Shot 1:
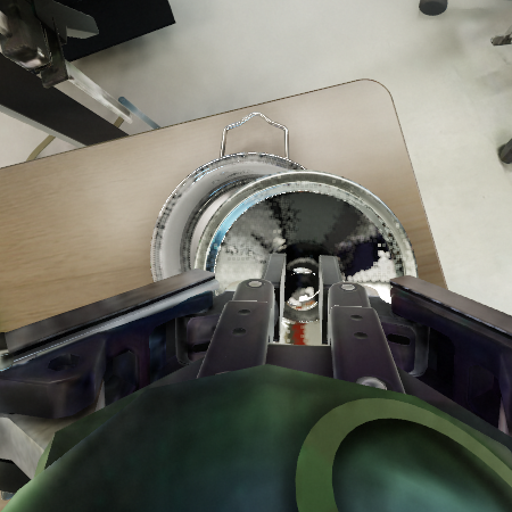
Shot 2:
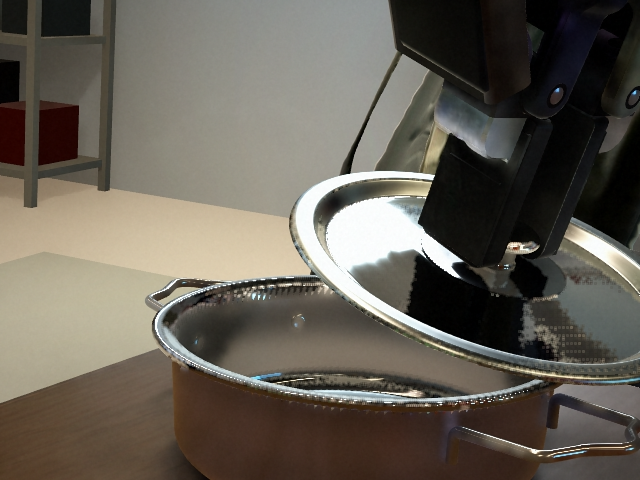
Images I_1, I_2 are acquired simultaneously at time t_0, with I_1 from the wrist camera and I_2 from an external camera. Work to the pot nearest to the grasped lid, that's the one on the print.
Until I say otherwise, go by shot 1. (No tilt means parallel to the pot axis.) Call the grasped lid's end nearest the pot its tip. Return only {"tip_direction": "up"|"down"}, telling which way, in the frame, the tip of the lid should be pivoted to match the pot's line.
{"tip_direction": "down"}
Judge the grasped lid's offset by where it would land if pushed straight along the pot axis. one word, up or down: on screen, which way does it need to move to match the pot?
up
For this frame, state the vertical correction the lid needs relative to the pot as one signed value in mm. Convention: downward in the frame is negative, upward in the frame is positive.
+13.6 mm
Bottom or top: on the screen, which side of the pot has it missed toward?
bottom
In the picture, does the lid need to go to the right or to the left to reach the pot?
It needs to go to the left.
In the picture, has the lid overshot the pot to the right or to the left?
It has overshot to the right.
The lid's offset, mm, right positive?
27.4 mm
